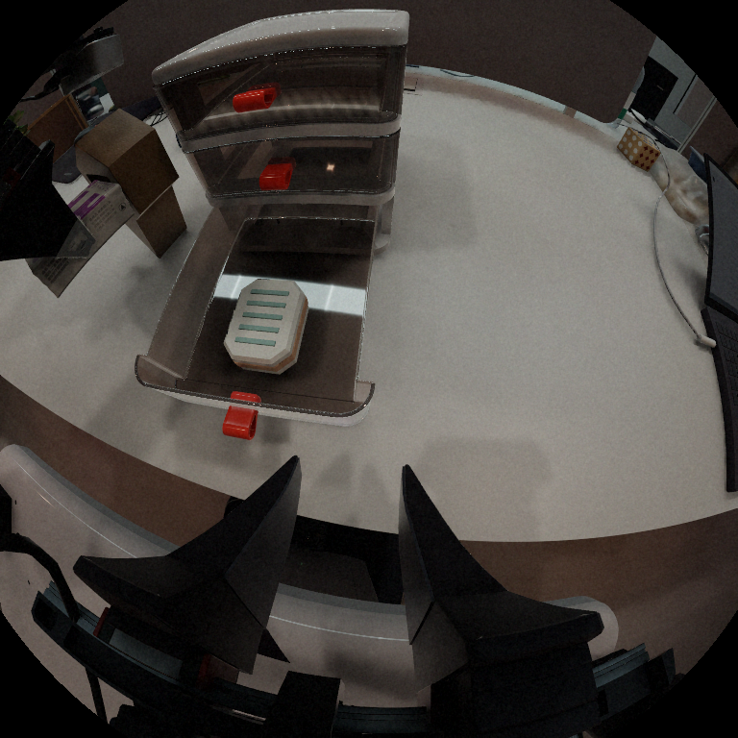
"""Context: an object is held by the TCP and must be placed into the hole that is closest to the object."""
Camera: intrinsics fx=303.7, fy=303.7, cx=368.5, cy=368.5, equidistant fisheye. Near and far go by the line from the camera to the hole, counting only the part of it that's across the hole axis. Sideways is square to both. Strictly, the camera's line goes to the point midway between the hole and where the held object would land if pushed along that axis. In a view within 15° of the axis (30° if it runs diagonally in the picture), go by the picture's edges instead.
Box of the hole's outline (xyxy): [85, 173, 127, 204]
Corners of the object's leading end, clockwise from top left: (94, 178), (120, 182), (136, 213), (109, 204)
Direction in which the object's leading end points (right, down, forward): [0.47, -0.80, 0.38]
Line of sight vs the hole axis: 78.0 degrees
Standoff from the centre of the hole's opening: 1.5 mm
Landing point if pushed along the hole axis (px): (115, 193)
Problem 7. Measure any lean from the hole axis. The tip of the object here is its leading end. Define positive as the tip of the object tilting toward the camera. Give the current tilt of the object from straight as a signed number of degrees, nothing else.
-2.1
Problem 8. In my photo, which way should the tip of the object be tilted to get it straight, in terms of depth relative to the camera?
Toward the camera
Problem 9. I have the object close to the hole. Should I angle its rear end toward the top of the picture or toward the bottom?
Bottom
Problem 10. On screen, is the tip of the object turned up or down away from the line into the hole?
down
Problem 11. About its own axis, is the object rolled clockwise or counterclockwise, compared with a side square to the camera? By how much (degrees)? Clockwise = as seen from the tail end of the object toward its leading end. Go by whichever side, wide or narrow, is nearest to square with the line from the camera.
Clockwise, 19.9 degrees
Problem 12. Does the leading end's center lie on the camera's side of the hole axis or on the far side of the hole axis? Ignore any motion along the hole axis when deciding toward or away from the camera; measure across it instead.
Camera's side
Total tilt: 5.6 degrees
